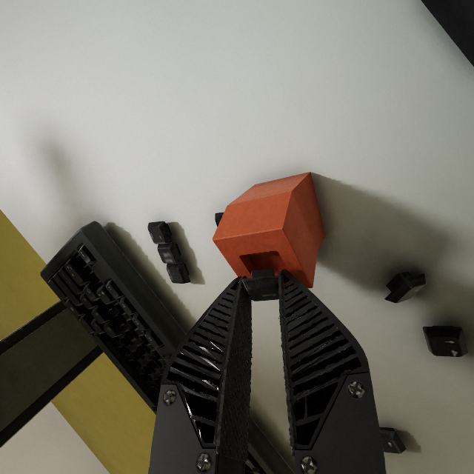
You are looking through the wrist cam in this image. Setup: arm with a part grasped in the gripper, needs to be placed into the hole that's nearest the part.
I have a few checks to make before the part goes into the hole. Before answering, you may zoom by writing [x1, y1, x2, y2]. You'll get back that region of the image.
[200, 220, 310, 330]
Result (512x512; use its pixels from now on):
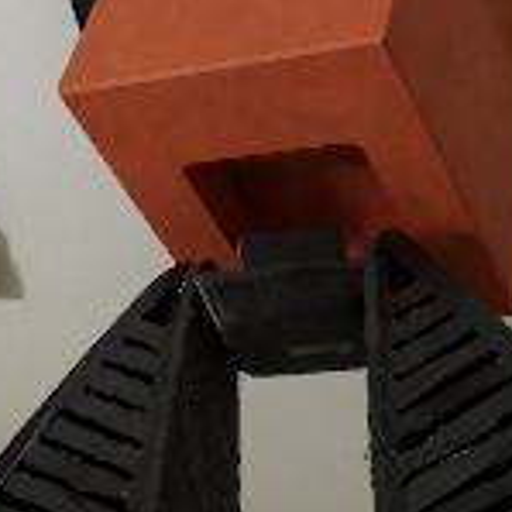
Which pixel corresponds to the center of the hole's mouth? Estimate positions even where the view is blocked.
[304, 219]
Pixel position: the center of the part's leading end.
[296, 252]
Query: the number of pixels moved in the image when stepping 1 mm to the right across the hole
9.9
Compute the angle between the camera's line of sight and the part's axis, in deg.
65°
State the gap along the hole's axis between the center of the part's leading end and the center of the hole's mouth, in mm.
4.0 mm
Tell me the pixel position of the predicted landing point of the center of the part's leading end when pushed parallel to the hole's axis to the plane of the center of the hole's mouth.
[304, 222]
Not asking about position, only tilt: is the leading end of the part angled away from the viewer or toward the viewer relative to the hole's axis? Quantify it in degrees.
toward, 10°
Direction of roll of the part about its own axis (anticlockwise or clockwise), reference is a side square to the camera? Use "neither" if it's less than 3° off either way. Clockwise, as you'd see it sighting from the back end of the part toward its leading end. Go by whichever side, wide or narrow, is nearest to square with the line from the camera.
anticlockwise
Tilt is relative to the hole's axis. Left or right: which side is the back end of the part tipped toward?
Right
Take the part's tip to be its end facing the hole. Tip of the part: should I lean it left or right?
Right.
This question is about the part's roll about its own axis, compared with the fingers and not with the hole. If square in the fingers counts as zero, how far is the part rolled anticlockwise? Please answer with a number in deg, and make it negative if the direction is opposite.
-9
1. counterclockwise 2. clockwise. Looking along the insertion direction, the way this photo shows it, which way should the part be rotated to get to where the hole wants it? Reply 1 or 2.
1
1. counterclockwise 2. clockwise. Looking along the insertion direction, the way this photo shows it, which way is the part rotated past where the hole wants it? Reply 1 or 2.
2
